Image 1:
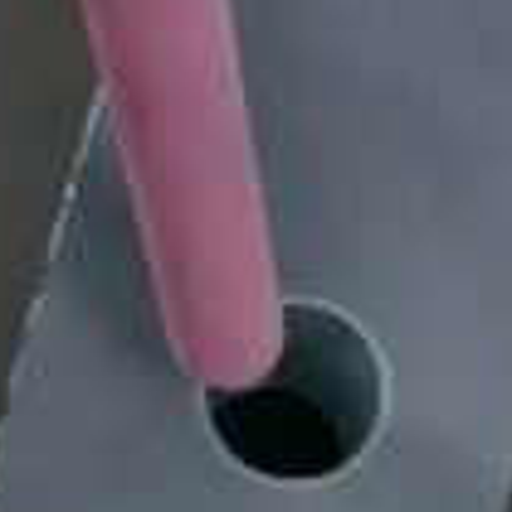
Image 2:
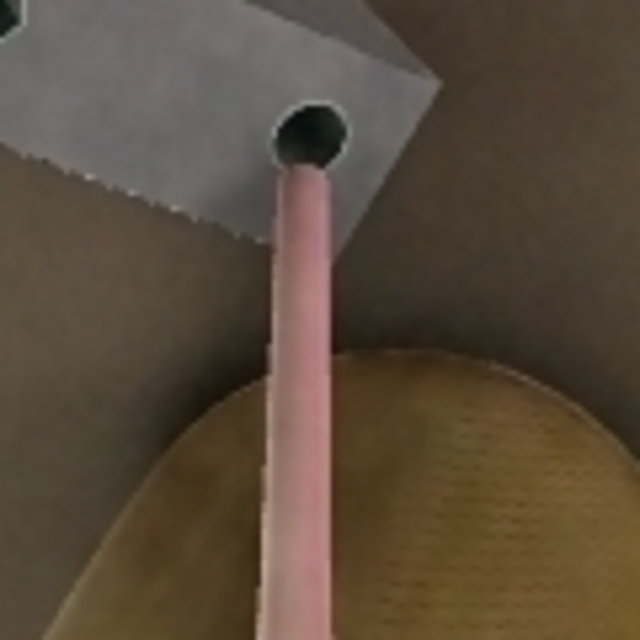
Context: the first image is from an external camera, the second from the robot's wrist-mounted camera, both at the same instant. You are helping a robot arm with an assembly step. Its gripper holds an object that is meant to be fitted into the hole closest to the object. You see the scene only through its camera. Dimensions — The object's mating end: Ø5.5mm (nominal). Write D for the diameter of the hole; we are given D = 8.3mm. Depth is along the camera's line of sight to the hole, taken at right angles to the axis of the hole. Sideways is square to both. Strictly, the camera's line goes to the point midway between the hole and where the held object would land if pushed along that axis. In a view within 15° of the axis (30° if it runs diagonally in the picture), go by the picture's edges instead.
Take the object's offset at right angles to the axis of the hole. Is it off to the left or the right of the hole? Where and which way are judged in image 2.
left

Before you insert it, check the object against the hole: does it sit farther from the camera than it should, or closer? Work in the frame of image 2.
Farther

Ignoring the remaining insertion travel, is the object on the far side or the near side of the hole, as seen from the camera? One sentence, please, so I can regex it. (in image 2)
It is on the far side.

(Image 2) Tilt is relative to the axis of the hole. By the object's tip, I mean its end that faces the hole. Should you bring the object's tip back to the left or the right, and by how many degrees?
The left, 18.9°

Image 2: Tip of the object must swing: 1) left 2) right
1

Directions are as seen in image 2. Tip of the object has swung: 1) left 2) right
2
